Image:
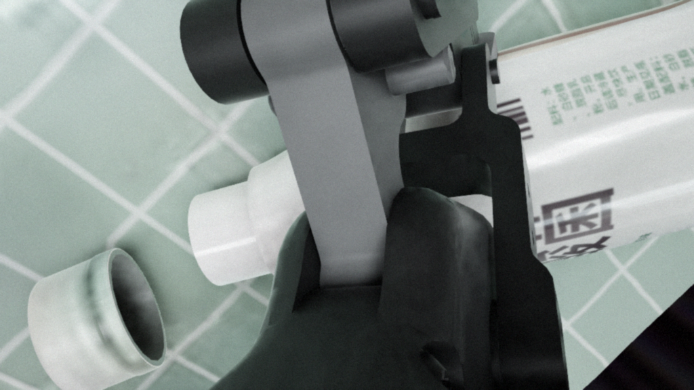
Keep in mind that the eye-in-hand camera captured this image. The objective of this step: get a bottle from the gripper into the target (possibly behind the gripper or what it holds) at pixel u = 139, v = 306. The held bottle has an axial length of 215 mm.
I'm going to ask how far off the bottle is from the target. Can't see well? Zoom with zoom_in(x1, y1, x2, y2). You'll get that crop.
zoom_in(20, 80, 330, 390)
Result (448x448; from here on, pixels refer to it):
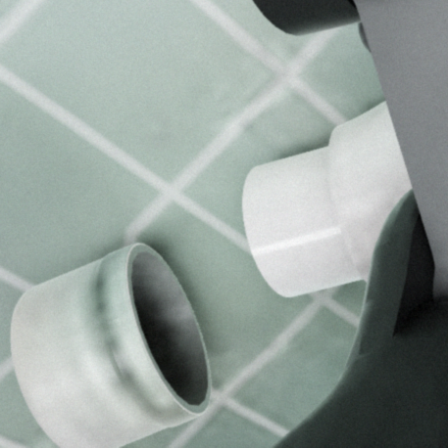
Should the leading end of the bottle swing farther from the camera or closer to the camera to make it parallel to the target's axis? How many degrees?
16 degrees closer
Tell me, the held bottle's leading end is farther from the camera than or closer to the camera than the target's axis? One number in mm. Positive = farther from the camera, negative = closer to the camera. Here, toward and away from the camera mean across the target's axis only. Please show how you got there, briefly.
Leading end at [277, 230], target at [172, 327]
Gap along the axis ≈ 25.6 mm
Pushed straight in, it lands at [164, 275]
Its miss has a component of 12.0 px farther from the camera
Scale that way ≈ 1.47 px/mm
Offset = 12.0 / 1.47 = 8.2 mm
Answer: 8.2
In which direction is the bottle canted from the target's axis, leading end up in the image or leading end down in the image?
Up
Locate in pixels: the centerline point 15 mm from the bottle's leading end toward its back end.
[340, 214]
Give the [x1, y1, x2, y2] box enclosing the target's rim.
[131, 251, 207, 405]
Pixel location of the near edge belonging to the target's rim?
[146, 341]
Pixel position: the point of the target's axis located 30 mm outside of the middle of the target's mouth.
[310, 270]
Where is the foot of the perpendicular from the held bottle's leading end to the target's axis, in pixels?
[290, 278]
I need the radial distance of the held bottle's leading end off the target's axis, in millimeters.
13.5
